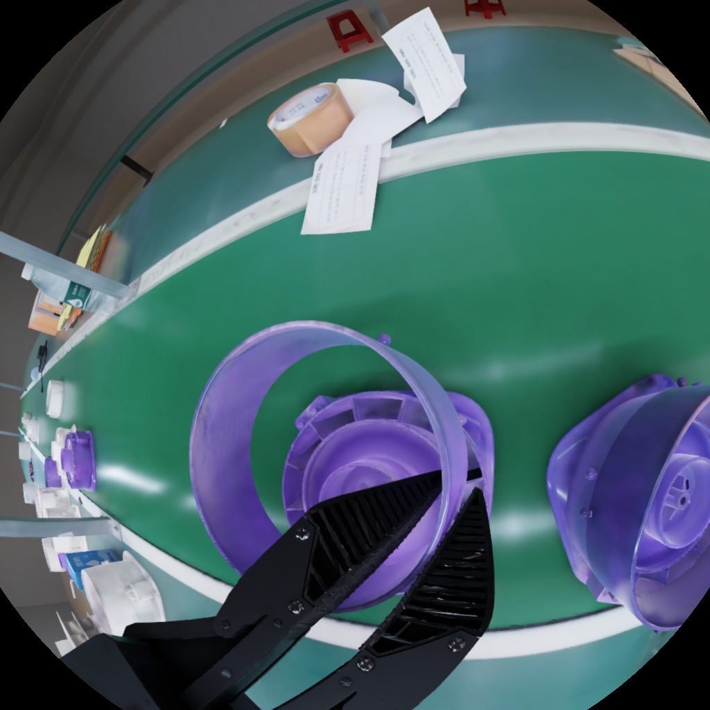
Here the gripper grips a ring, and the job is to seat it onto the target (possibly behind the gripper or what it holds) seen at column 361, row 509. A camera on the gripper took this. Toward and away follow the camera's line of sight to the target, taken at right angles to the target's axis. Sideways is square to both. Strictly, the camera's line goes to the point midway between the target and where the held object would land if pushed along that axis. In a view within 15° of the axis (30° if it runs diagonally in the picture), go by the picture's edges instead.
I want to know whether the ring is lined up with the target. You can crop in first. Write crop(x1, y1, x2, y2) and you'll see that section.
crop(170, 210, 580, 620)
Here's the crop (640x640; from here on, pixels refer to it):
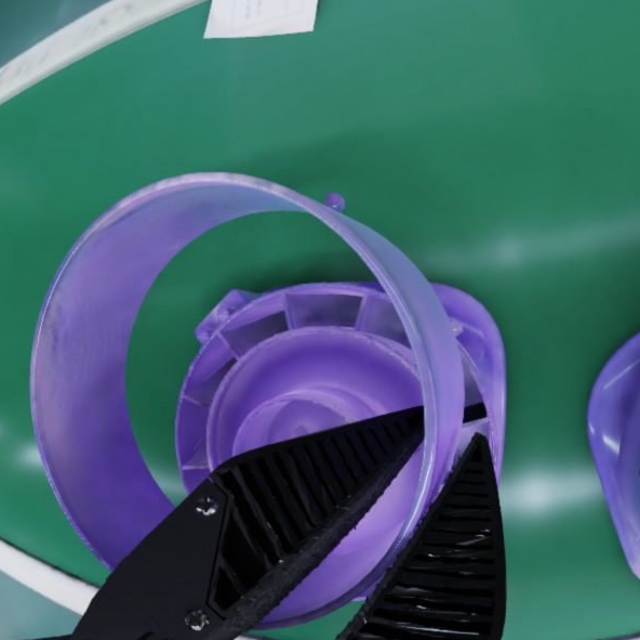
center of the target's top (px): (298, 468)
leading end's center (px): (265, 393)
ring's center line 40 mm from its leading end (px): (197, 410)
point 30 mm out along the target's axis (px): (257, 495)
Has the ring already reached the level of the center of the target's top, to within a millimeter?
yes
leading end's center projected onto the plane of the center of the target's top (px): (266, 392)
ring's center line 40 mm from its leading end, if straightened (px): (196, 408)
